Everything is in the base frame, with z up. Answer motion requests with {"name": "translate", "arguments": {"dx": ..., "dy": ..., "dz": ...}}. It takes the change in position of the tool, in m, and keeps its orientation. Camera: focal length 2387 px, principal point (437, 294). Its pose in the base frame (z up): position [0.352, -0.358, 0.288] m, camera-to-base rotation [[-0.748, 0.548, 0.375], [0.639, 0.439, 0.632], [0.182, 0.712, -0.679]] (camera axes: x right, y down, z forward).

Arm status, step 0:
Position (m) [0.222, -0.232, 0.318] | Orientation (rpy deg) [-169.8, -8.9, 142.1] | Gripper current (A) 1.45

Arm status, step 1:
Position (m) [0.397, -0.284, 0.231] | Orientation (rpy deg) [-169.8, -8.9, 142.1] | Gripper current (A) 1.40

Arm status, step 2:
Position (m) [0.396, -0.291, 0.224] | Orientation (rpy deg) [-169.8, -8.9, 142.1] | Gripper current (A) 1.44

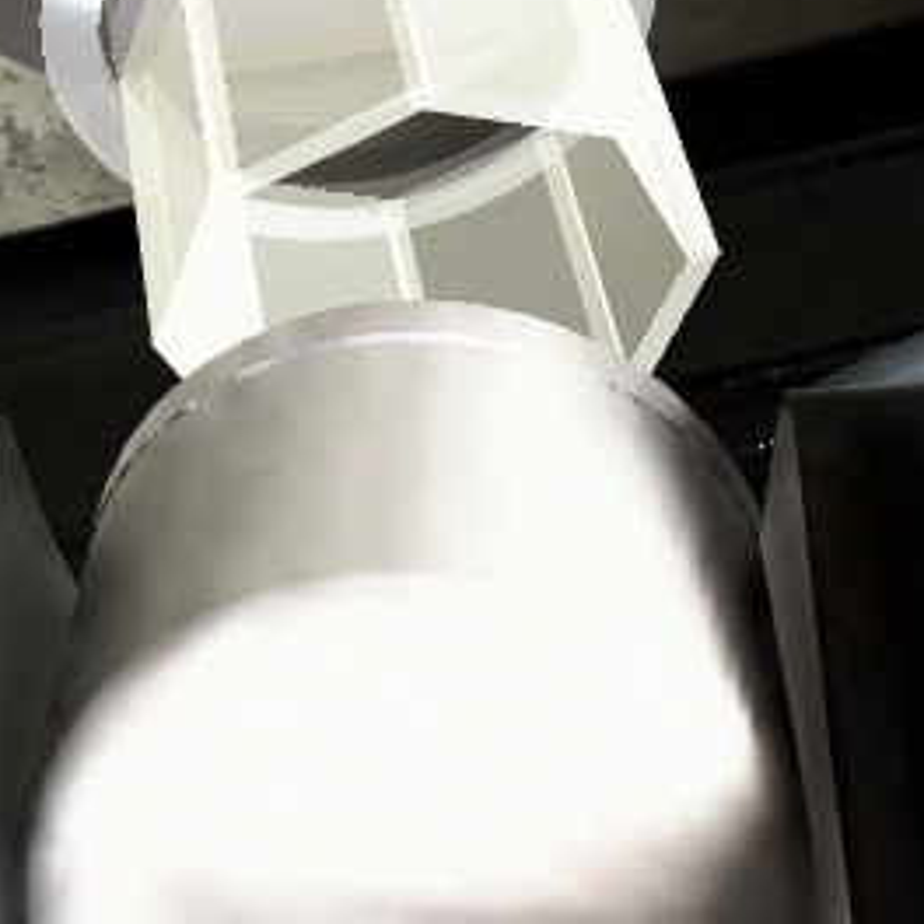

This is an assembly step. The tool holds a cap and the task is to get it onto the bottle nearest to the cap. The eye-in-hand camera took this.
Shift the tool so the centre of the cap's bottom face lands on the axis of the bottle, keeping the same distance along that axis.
{"name": "translate", "arguments": {"dx": -0.008, "dy": -0.005, "dz": 0.000}}
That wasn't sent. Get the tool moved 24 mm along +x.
{"name": "translate", "arguments": {"dx": 0.024, "dy": 0.000, "dz": 0.000}}
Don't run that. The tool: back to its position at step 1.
{"name": "translate", "arguments": {"dx": 0.001, "dy": 0.007, "dz": 0.007}}
